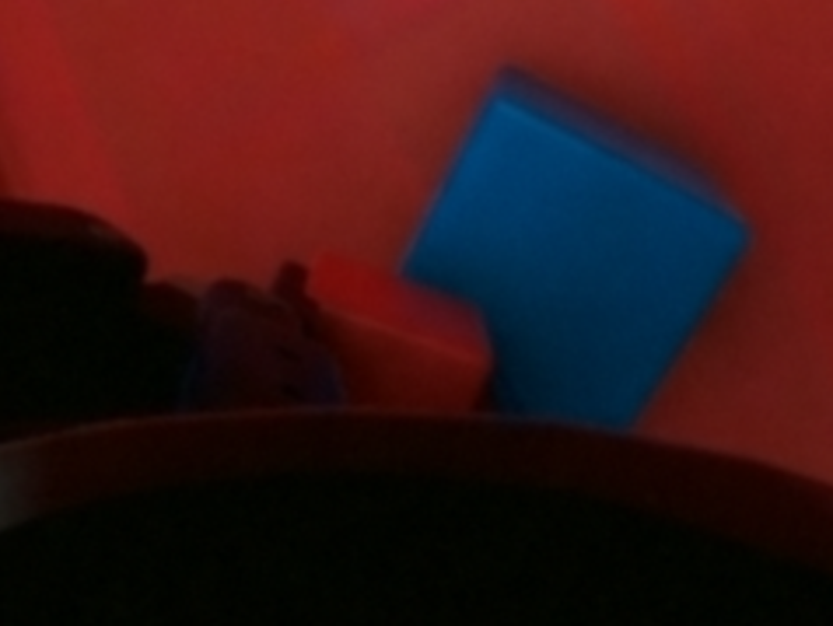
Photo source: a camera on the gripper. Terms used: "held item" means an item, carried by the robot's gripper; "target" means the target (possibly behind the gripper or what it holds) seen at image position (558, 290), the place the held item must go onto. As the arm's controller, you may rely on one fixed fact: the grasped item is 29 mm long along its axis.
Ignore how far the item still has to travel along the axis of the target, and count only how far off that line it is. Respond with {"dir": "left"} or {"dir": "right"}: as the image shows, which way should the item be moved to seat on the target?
{"dir": "right"}

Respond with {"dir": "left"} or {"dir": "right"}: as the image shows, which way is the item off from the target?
{"dir": "left"}

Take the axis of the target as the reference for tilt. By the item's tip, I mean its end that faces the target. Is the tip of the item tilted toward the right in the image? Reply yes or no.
no

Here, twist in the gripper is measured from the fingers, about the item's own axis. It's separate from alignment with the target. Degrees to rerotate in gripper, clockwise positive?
+8°

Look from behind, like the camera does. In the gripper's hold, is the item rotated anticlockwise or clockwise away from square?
It's rotated anticlockwise by 8 degrees.

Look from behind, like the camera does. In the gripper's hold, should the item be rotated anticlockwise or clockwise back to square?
It should be rotated clockwise by 8 degrees.

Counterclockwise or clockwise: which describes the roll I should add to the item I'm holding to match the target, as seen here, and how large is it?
Clockwise, 5°.

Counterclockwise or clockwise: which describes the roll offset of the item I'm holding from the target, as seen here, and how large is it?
Counterclockwise, 5°.

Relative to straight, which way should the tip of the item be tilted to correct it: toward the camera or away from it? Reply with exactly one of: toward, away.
toward

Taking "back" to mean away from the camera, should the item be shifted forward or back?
forward

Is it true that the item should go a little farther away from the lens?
No

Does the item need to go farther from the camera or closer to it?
Closer to the camera, by 15.8 mm.
